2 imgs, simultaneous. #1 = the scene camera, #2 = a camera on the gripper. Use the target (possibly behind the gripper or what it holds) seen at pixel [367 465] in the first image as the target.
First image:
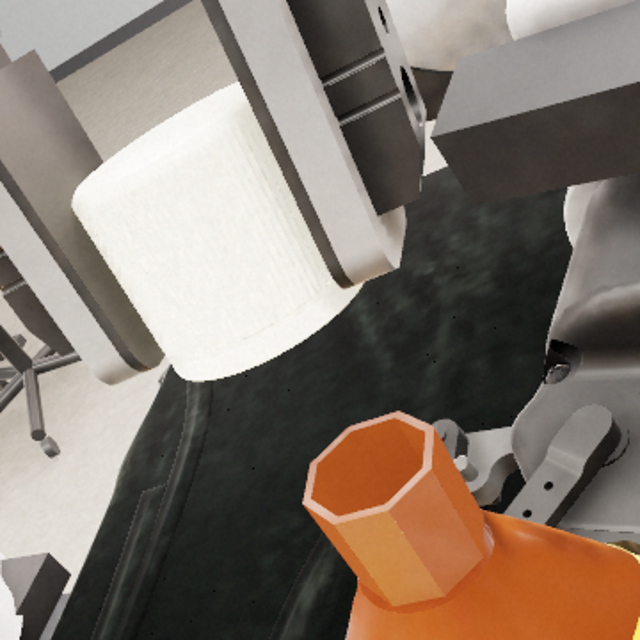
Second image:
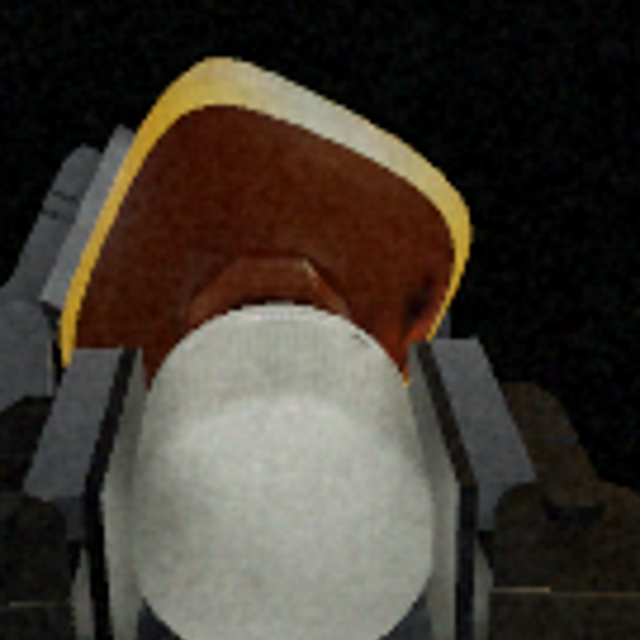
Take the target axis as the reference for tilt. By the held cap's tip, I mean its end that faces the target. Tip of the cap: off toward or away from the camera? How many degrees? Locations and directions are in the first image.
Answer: Toward, 7.3°
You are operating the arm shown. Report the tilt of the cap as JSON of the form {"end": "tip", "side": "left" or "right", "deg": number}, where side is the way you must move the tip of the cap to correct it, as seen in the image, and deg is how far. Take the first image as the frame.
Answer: {"end": "tip", "side": "right", "deg": 3.8}
